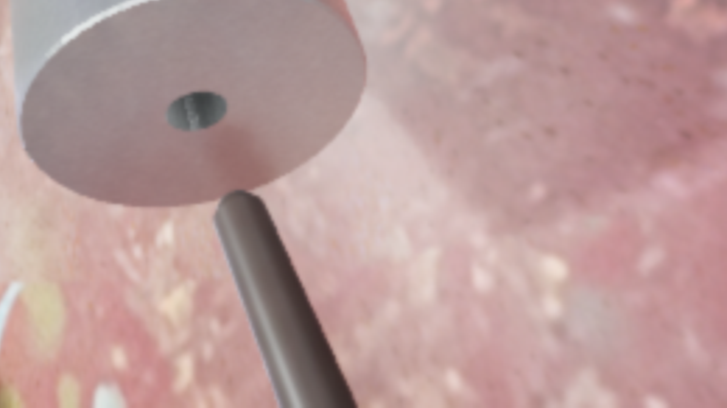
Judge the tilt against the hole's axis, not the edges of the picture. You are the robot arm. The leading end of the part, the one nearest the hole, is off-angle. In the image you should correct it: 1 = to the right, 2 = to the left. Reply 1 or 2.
1

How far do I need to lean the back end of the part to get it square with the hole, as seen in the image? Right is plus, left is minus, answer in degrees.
-8°

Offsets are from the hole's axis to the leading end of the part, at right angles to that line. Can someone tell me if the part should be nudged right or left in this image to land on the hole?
It should be nudged left.

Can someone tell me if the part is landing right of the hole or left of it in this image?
It's landing right of it.

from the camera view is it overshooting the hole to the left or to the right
to the right

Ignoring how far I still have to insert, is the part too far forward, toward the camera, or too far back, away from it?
It's too far forward.

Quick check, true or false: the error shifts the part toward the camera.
True

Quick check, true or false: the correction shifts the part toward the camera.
False
